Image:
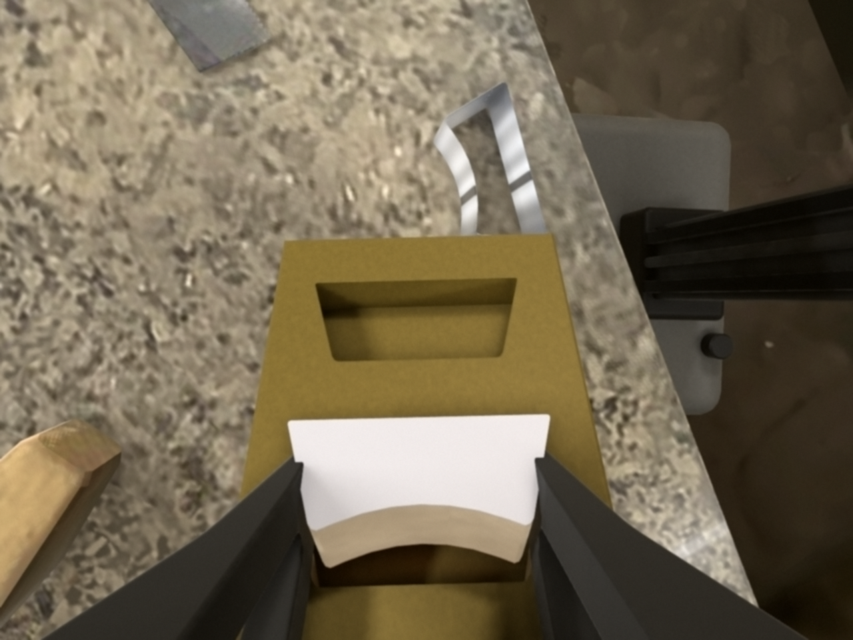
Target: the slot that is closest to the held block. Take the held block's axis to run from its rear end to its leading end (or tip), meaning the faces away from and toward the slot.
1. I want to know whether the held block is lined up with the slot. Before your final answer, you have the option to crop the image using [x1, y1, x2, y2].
[170, 170, 640, 640]
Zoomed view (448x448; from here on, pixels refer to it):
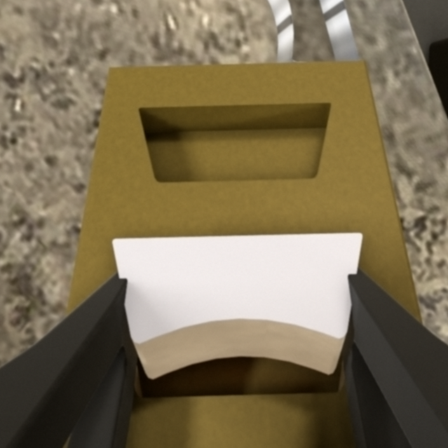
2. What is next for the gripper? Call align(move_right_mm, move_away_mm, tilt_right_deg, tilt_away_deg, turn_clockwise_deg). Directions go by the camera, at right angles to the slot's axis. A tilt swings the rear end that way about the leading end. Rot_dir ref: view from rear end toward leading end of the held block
align(-0.4, -0.8, 0, -2, 0)
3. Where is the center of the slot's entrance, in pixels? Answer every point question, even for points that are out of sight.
(238, 331)
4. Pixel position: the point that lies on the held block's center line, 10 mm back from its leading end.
(239, 304)
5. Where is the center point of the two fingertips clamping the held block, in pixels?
(238, 291)
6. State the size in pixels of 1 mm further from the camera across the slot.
4.8
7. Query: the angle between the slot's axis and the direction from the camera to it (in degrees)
21°
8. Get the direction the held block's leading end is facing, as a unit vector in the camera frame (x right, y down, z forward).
[0.01, 0.65, 0.76]
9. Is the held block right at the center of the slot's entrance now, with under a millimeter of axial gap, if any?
Yes
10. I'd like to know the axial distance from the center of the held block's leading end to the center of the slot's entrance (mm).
0.9 mm
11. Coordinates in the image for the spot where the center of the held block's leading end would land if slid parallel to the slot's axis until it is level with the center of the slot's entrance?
(240, 327)
